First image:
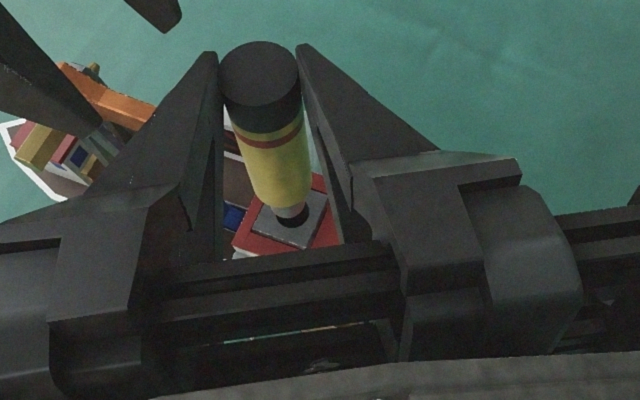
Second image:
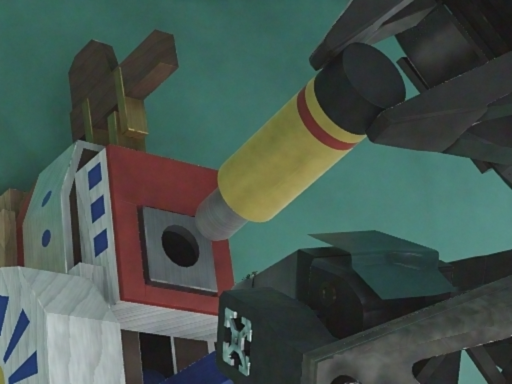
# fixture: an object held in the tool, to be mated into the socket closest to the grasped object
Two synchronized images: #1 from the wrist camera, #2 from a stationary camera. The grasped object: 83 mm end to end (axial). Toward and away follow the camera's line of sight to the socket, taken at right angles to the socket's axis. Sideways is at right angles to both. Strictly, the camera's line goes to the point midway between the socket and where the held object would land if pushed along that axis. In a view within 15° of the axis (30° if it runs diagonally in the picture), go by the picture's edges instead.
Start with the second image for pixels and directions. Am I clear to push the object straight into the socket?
Not yet. Tilt the object's tail end 5 degrees down in the image, pivoting on its leading end. Move the object 2.8 mm toward the camera. Then slide it straight in.
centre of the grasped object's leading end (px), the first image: [288, 205]
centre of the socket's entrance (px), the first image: [292, 212]
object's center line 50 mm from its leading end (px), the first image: [272, 138]
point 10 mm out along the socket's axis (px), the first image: [288, 202]
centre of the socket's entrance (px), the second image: [180, 245]
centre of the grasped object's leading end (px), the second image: [210, 224]
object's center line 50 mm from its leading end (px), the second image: [303, 139]
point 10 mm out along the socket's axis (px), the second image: [198, 232]
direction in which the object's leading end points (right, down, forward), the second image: [-0.56, 0.50, 0.66]
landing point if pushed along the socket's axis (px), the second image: [185, 242]
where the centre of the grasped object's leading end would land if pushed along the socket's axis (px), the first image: [293, 218]

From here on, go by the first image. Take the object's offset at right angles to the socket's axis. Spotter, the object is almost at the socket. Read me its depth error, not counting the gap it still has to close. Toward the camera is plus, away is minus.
+2.7 mm

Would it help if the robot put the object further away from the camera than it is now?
Yes

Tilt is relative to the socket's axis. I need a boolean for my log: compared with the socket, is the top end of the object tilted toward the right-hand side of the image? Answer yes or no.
yes
